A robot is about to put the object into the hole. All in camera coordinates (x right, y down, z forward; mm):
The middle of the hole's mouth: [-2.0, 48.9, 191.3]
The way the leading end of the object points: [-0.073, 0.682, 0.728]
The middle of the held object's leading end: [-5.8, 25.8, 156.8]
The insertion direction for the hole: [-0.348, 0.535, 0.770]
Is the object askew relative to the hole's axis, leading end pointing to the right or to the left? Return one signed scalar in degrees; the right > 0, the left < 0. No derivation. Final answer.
15.9
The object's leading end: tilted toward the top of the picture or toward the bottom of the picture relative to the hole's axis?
Down
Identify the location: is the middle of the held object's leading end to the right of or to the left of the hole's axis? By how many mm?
18.0 mm left
